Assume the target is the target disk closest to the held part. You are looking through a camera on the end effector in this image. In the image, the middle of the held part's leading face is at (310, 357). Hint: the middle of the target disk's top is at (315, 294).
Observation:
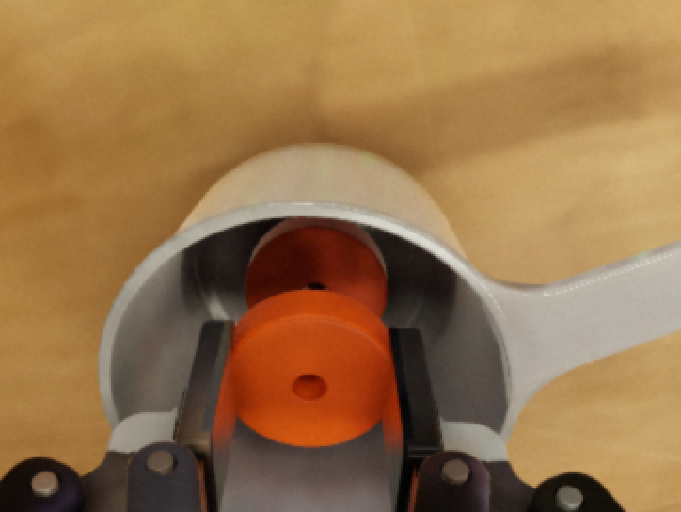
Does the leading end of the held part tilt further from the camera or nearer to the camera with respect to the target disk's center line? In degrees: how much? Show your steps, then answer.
If it were straight, the held part would be seen about 34° from end-on
It's seen about 39° from end-on
Its tail end leans 39 - 34 = 5° further from the camera, so its leading end points nearer to the camera
Answer: 5° nearer
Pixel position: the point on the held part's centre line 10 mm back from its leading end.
(310, 387)
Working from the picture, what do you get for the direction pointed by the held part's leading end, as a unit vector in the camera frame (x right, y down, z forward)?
[-0.01, -0.59, 0.81]
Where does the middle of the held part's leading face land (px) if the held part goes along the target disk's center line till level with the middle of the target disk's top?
(316, 295)
